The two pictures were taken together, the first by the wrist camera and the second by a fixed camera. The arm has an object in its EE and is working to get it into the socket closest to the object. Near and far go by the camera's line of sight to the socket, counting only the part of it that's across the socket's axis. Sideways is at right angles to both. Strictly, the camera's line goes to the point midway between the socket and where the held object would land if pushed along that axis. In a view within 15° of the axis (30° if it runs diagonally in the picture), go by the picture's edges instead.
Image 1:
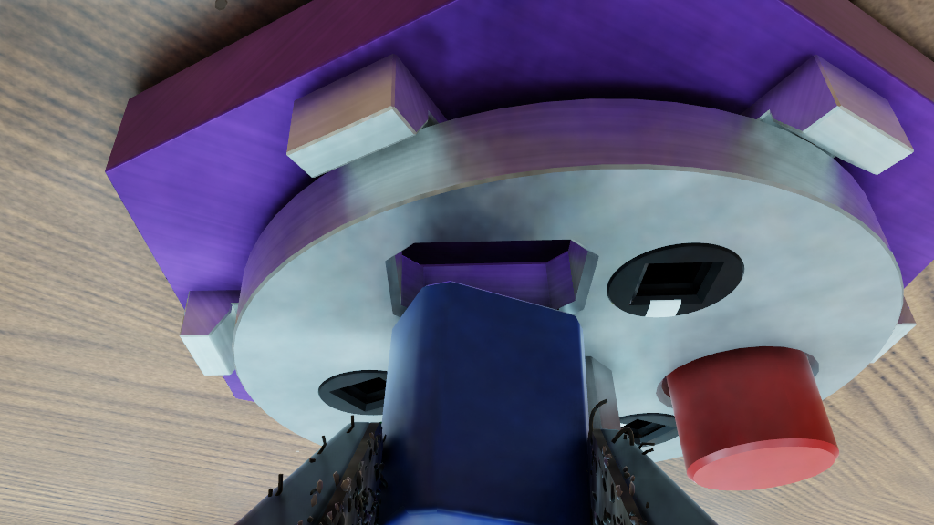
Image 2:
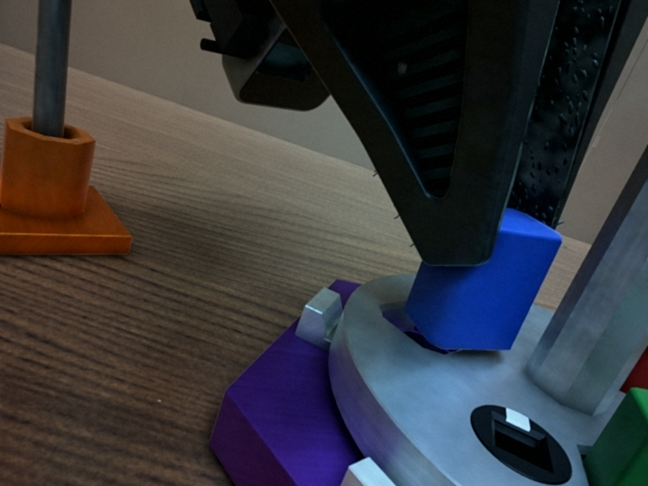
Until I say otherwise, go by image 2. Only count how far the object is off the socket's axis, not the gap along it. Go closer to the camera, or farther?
Farther.

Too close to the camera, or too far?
Too close.

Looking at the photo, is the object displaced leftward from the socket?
No

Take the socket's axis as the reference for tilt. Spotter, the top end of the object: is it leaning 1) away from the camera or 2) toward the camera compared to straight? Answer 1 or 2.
2

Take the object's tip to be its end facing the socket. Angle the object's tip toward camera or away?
toward

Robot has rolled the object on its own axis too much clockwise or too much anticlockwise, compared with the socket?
clockwise

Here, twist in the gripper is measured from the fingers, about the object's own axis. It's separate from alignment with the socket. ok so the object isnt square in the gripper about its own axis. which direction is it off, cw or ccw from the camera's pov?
cw

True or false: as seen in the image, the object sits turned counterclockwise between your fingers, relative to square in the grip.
False

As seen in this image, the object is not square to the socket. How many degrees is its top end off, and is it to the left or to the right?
2.3 degrees, to the left

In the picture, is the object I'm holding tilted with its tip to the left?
No

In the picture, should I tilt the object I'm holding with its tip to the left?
Yes
